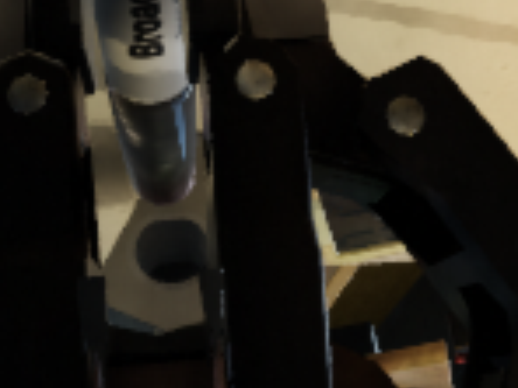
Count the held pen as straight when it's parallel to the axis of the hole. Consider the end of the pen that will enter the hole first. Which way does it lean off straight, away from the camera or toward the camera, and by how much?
Away from the camera, 3.0°
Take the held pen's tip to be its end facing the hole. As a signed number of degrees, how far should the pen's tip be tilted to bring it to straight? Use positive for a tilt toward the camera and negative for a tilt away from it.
+3.0°
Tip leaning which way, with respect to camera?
Away from the camera.
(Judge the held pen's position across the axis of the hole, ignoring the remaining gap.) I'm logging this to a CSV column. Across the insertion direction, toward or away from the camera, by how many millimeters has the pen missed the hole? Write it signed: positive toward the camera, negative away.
-7.8
